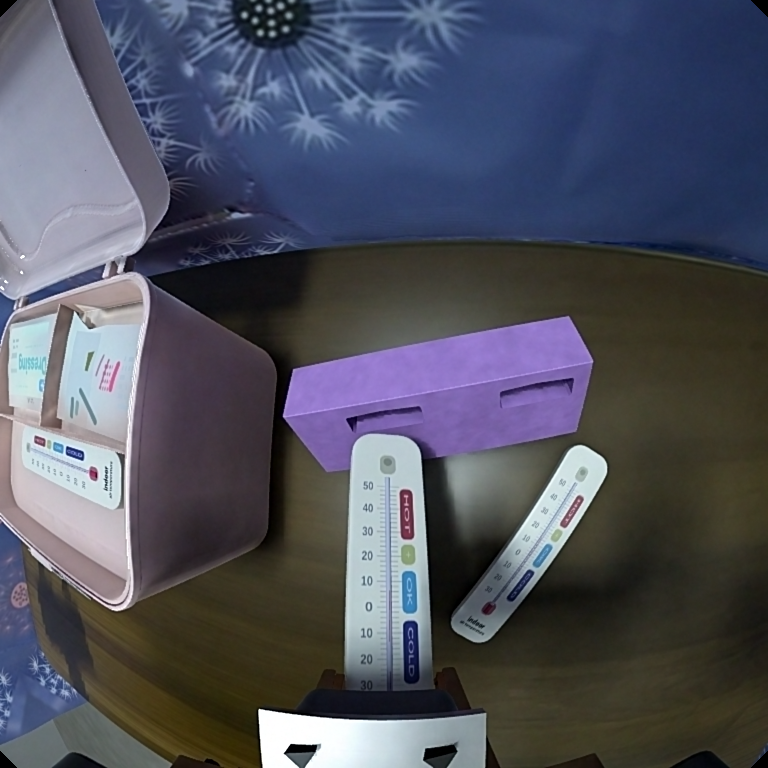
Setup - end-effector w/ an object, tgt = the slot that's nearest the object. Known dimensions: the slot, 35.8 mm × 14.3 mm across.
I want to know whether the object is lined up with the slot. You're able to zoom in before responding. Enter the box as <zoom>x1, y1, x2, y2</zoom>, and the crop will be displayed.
<zoom>180, 320, 590, 730</zoom>
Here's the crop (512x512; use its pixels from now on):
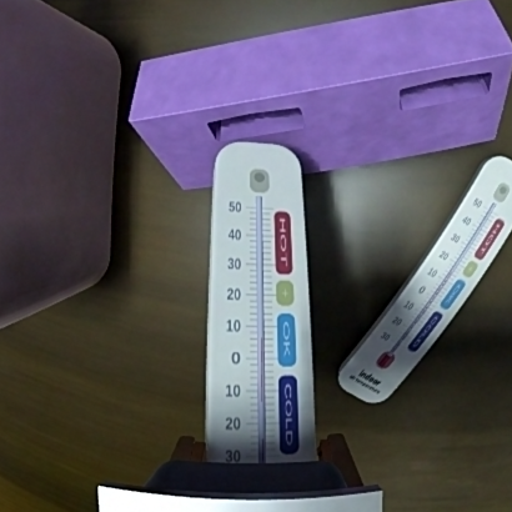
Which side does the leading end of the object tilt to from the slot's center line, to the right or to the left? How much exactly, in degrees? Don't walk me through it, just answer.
0 deg
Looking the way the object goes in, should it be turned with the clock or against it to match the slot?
Against it
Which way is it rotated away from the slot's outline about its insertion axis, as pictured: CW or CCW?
CW
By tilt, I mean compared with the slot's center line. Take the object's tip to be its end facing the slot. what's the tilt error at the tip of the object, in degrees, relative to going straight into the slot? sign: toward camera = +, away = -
+2°
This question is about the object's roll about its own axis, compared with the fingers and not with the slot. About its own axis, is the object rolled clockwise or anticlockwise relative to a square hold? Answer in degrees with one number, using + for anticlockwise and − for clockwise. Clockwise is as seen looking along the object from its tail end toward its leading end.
-11
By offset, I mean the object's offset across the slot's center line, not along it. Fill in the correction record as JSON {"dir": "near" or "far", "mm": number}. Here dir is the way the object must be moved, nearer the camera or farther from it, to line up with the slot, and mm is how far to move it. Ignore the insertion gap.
{"dir": "near", "mm": 4}
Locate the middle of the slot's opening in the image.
(256, 124)
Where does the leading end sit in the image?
(256, 148)
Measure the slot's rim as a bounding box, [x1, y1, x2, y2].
[208, 108, 304, 140]
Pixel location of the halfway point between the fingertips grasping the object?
(261, 456)
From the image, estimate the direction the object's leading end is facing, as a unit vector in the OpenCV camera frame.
[-0.01, -0.76, 0.65]
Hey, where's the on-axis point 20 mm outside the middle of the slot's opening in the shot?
(256, 170)
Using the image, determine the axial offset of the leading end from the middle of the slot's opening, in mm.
8
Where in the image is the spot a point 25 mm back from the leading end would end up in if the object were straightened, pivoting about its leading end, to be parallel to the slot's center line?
(257, 208)
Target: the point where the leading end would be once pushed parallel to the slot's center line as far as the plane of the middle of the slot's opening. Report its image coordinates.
(256, 130)
